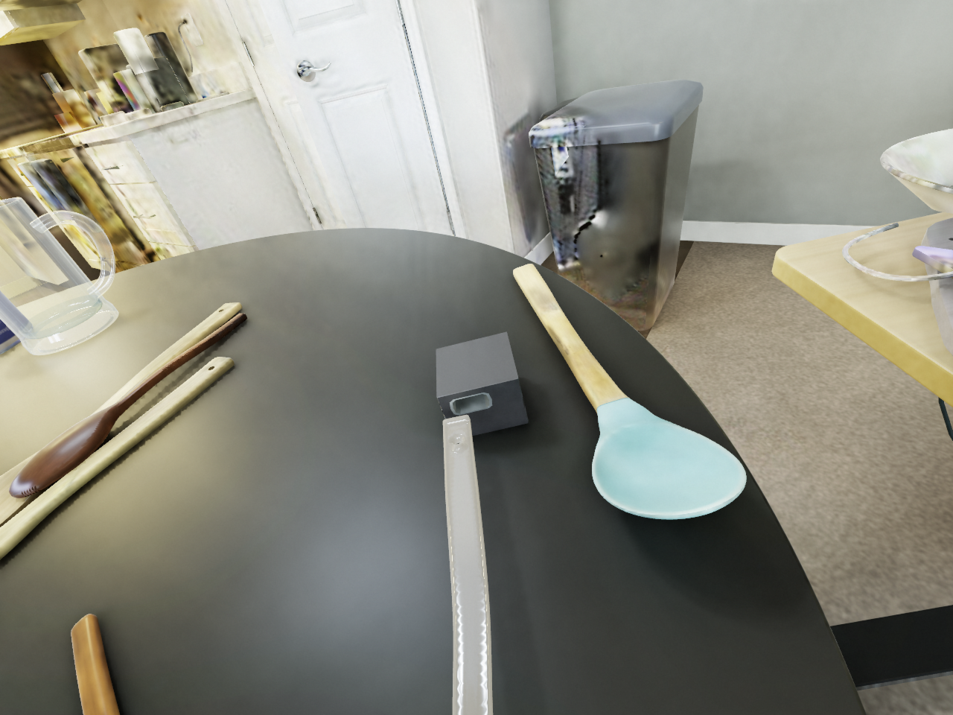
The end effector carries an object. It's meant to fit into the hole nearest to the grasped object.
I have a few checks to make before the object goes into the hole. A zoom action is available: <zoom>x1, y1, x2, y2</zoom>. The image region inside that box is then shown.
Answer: <zoom>400, 340, 550, 490</zoom>
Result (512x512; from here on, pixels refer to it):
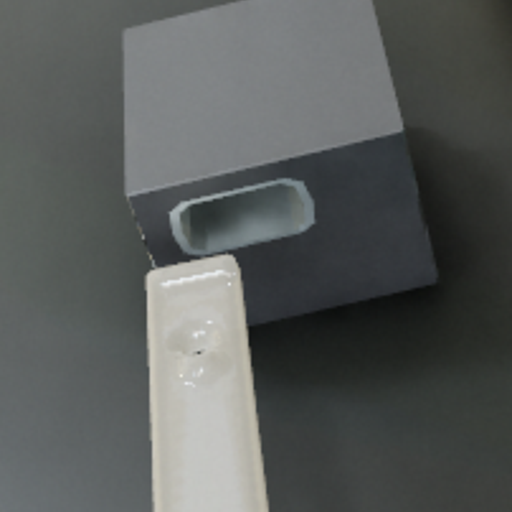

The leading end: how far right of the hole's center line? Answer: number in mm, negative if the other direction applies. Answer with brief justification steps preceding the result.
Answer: Leading end at (192, 269), hole at (242, 217)
Gap along the axis ≈ 7.4 mm
Pushed straight in, it lands at (190, 239)
Its miss has a component of 53.8 px left
Scale that way ≈ 5.84 px/mm
Offset = 53.8 / 5.84 = 9.2 mm
Answer: -9.2

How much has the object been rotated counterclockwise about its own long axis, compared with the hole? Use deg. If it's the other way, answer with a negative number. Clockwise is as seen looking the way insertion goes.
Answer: -3

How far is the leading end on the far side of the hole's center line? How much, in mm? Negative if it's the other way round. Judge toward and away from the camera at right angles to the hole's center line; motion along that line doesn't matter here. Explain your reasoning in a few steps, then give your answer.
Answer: Leading end at (192, 269), hole at (242, 217)
Gap along the axis ≈ 7.4 mm
Pushed straight in, it lands at (190, 239)
Its miss has a component of 17.1 px away from the camera
Scale that way ≈ 4.32 px/mm
Offset = 17.1 / 4.32 = 4.0 mm
Answer: +4.0

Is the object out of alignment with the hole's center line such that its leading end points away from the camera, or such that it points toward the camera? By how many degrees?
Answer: away, 4°

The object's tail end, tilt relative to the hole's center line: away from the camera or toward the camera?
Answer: toward

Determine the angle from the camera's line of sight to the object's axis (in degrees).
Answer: 40°

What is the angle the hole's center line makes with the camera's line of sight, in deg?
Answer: 43°
